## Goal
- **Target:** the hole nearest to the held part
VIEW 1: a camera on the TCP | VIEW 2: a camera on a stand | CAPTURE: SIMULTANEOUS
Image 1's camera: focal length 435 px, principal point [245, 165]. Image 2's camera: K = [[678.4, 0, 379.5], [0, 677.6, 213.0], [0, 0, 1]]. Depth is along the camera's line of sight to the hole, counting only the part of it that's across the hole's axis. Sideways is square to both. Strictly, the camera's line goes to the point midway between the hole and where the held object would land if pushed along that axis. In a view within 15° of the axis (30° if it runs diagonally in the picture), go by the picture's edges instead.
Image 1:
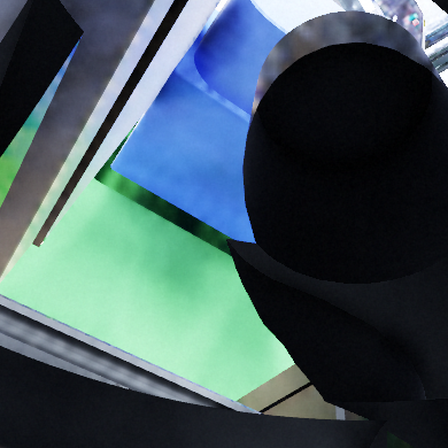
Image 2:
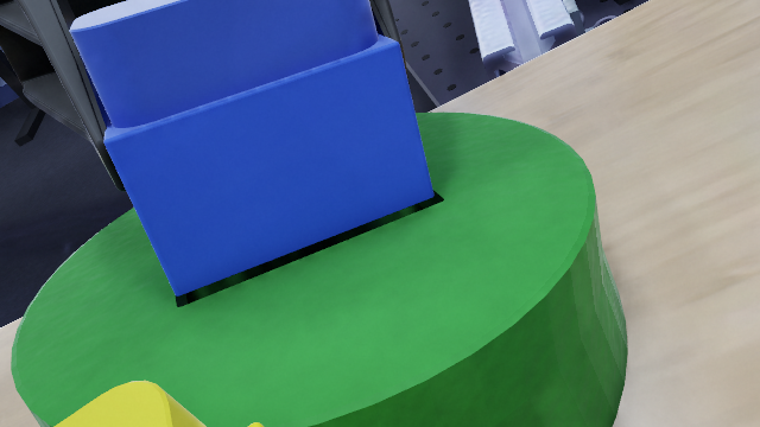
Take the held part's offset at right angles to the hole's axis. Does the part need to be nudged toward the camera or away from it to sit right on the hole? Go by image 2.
Away from it
